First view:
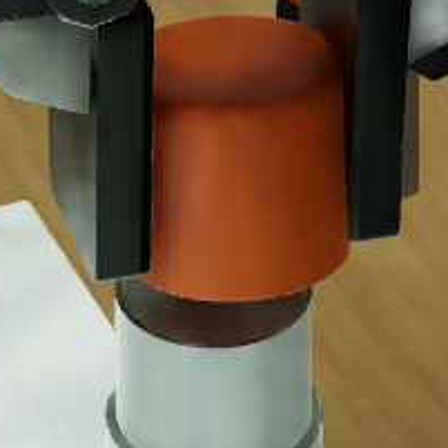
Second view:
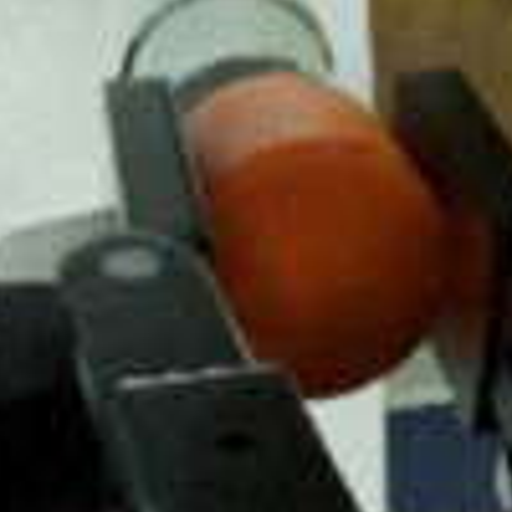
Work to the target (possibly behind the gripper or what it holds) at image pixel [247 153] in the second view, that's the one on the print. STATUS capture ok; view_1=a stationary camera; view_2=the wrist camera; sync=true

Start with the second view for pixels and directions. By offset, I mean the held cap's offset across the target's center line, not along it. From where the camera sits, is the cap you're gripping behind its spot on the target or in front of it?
Behind
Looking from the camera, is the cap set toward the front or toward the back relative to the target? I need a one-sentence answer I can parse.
It is set toward the back.
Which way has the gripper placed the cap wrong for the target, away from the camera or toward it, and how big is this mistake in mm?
Away from the camera, 2.4 mm.
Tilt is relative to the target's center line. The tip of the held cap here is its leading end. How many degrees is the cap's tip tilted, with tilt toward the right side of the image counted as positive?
-3°
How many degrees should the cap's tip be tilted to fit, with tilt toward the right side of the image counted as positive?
3°
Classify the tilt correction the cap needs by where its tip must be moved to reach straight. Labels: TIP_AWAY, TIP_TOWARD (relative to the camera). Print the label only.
TIP_TOWARD
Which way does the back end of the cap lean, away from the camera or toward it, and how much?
Toward the camera, 9 degrees.
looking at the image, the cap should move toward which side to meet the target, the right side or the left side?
the left side
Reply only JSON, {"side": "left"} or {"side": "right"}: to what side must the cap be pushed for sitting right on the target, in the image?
{"side": "left"}
